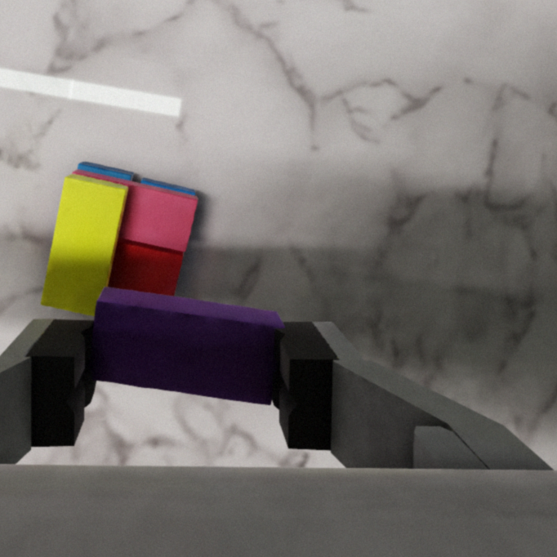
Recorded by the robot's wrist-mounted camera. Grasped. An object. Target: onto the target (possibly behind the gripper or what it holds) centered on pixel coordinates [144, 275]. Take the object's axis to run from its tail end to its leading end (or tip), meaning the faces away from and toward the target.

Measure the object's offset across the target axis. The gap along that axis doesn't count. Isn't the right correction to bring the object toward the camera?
No
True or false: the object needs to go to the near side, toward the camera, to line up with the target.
False
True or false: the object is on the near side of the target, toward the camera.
True
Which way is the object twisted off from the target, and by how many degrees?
Counterclockwise, 4°
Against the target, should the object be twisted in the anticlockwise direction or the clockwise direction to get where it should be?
clockwise
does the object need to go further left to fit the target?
yes
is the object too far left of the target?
no
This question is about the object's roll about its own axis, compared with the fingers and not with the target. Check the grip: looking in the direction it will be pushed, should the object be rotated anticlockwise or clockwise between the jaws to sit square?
It should be rotated anticlockwise between the jaws.
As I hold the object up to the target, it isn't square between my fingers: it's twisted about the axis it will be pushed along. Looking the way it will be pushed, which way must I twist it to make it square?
Counterclockwise
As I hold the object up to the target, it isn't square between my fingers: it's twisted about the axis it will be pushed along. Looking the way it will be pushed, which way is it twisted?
Clockwise
